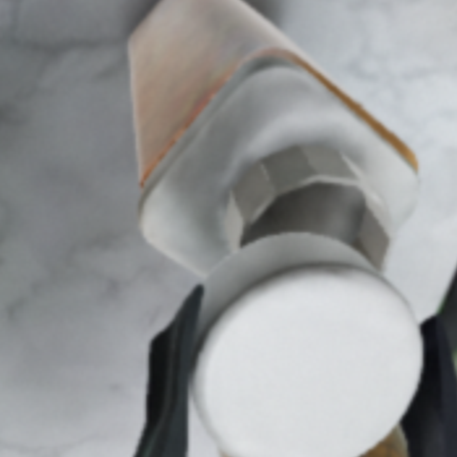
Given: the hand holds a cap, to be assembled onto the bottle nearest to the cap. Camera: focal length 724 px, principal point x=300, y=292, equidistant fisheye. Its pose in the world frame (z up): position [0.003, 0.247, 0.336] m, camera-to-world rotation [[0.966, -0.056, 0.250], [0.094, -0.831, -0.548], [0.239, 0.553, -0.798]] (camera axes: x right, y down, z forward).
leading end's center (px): x=286, y=333
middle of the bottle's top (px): x=317, y=250
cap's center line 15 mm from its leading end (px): x=307, y=369
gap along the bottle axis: 23.1 mm
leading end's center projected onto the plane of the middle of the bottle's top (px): x=263, y=271
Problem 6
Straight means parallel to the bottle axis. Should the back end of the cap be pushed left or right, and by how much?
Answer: Left, 5°
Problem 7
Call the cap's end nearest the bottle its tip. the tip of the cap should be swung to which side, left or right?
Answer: right
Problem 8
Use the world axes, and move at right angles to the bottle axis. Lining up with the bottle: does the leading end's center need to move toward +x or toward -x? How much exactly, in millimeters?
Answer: 12.0 mm +x
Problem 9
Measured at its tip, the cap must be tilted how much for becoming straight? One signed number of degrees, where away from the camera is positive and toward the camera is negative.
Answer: -11°
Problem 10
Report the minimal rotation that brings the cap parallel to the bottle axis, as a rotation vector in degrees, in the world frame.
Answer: [12, 0, 0]
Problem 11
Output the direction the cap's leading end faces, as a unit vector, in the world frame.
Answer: [0.00, -0.20, -0.98]
